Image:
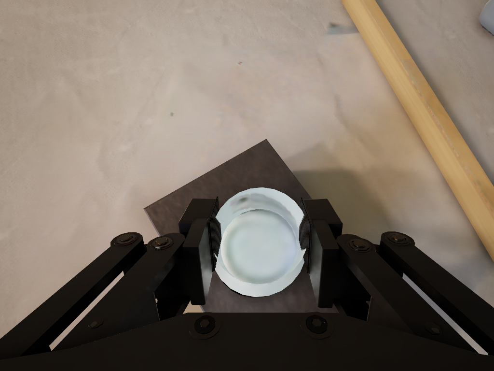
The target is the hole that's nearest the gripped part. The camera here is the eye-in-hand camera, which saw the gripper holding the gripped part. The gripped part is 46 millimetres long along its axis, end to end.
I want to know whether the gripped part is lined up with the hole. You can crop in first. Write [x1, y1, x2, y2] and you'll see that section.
[160, 190, 300, 330]
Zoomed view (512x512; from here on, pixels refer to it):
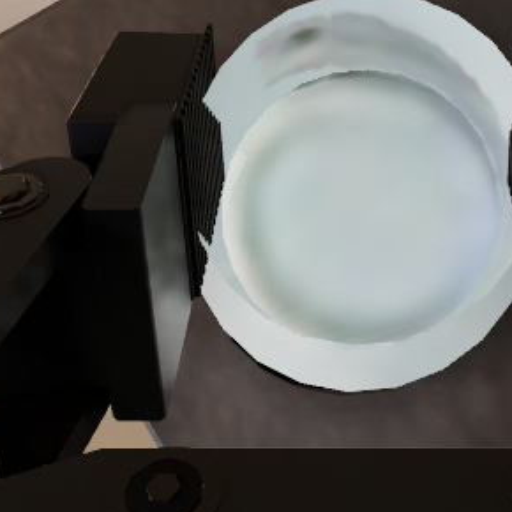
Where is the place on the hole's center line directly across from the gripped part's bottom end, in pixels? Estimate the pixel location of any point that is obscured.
(354, 227)
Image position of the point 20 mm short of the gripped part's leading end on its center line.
(357, 205)
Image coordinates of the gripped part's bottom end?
(357, 227)
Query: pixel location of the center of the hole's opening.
(352, 230)
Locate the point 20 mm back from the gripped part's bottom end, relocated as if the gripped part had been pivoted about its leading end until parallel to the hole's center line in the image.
(382, 205)
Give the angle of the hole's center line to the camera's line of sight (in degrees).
10
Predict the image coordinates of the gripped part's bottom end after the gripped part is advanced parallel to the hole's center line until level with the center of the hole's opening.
(355, 229)
